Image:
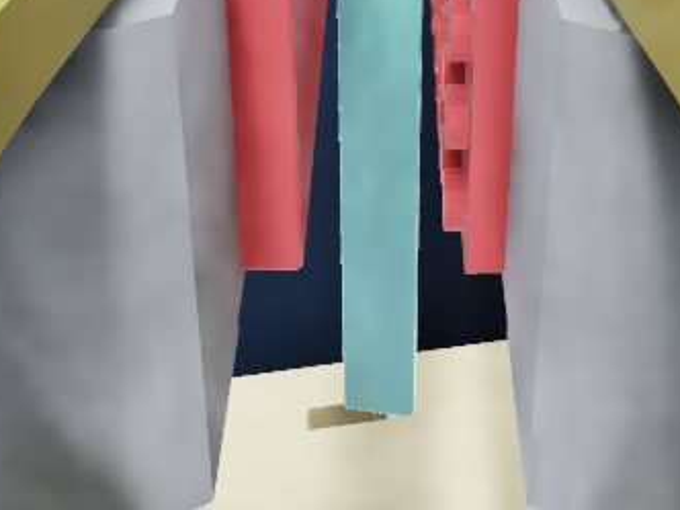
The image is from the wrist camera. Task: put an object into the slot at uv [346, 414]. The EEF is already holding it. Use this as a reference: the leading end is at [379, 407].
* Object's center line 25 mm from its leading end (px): [379, 235]
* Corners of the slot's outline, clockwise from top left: [307, 408], [386, 397], [387, 419], [305, 430]
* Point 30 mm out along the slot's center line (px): [309, 214]
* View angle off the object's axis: 43°
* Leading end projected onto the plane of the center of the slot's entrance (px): [394, 494]
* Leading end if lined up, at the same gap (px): [331, 332]
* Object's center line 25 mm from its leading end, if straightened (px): [346, 220]
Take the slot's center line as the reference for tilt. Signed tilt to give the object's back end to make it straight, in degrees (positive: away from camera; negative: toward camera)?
+8°
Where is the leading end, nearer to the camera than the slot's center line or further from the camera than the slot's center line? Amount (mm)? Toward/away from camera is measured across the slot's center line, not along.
15 mm nearer
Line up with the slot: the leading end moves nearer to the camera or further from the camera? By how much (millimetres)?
15 mm further
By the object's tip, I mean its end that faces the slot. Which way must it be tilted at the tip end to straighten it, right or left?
right
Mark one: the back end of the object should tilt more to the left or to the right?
left
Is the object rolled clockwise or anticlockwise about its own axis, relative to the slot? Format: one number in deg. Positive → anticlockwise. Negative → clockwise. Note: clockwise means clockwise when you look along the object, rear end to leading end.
-12
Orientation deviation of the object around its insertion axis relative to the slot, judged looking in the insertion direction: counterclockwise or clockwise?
clockwise
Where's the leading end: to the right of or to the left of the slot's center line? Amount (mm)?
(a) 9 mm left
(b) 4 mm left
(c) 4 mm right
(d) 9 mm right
c
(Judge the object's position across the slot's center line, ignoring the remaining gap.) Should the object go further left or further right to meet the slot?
left
